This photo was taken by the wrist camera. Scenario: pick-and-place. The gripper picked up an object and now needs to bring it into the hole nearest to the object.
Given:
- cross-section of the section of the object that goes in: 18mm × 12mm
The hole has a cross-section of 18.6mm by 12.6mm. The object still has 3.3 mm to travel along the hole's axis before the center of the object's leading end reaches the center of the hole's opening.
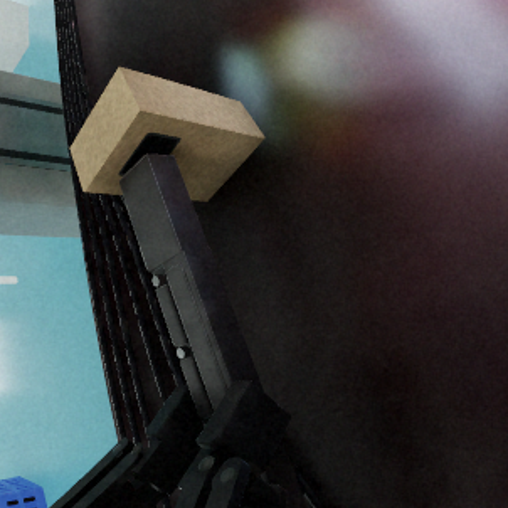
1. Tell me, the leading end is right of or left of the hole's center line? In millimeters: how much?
2.6 mm left

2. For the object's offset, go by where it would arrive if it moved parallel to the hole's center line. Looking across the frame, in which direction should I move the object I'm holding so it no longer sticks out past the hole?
To the right.

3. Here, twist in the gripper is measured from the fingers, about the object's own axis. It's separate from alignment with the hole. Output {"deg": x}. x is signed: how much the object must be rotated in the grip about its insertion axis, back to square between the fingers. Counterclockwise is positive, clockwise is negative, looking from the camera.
{"deg": 6}

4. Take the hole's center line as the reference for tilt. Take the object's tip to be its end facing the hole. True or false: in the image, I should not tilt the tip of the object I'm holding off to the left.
False

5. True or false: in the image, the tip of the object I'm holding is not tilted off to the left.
True

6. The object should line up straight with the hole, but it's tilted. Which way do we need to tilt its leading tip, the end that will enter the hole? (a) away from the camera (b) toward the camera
a

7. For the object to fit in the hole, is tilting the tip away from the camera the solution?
Yes

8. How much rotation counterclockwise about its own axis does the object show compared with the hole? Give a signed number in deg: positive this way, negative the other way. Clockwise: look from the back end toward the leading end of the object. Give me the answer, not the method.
2

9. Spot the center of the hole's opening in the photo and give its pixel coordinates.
(149, 157)

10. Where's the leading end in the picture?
(145, 167)

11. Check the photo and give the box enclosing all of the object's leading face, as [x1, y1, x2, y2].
[116, 152, 175, 180]

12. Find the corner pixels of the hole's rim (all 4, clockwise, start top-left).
(148, 134), (178, 140), (150, 176), (120, 173)

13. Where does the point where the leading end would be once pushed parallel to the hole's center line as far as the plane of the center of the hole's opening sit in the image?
(142, 160)
